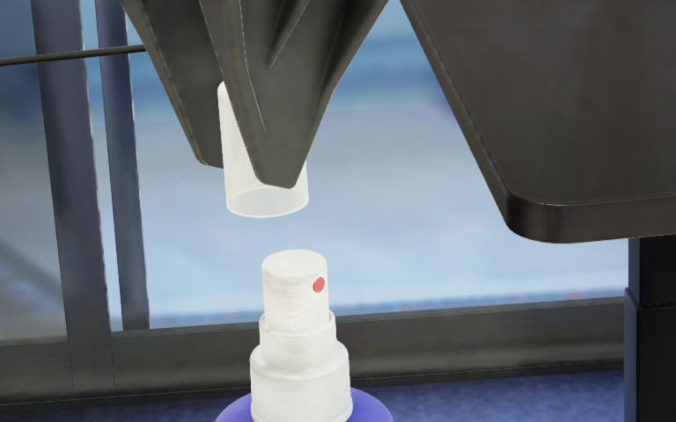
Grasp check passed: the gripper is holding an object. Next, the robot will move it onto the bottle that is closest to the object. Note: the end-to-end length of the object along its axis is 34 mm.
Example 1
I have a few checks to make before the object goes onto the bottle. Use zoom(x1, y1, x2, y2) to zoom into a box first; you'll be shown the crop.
zoom(190, 120, 400, 330)
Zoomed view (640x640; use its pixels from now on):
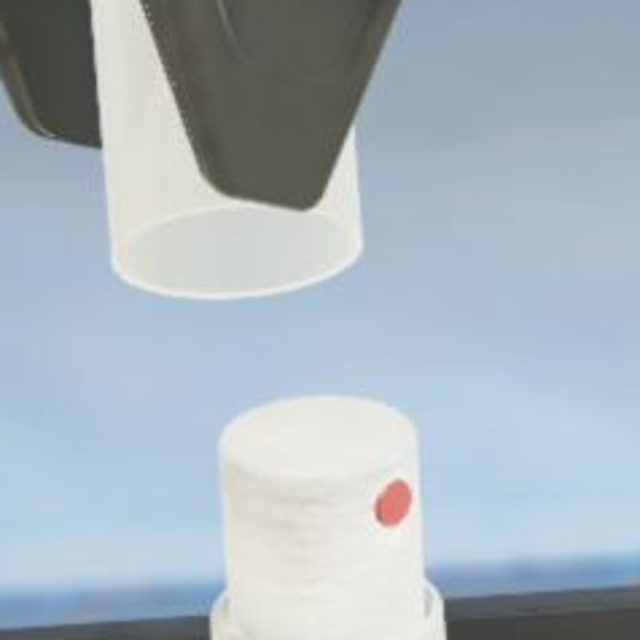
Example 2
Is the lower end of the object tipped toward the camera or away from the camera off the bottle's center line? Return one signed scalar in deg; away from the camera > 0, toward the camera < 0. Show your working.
If it were straight, the object would be seen about 68° from end-on
It's seen about 68° from end-on
Its back end leans 68 - 68 = 0°
Final answer: 0
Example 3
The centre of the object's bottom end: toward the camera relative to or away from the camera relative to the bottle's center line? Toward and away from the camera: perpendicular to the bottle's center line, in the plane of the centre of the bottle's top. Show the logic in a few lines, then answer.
Lower end at (237, 251), bottle at (317, 431)
Gap along the axis ≈ 13.6 mm
Pushed straight on, it lands at (246, 391)
Its miss has a component of 44.2 px away from the camera
Scale that way ≈ 4.54 px/mm
Offset = 44.2 / 4.54 = 9.7 mm
Final answer: Away
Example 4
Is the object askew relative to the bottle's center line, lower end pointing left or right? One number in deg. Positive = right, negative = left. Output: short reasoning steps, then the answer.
Lower end at (237, 251)
10 mm back along its center line: (228, 145)
If it were straight, that would be at (229, 145)
The difference has a component of 1.1 px left
At about 11.44 px/mm, that's 1.1 / 11.44 = 0.1 mm
Its back end leans asin(0.1 / 10) = 1° that way, so its lower end points right
Final answer: 1
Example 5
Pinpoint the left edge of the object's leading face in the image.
(110, 260)
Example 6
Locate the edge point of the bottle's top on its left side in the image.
(217, 438)
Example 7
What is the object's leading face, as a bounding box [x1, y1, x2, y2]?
[111, 204, 362, 299]
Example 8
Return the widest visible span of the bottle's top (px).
197
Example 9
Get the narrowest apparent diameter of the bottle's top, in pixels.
80
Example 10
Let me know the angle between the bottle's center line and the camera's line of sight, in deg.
66
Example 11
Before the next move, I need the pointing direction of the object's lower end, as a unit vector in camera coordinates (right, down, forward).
[0.06, 0.92, 0.38]
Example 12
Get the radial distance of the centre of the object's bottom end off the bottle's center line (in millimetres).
11.5
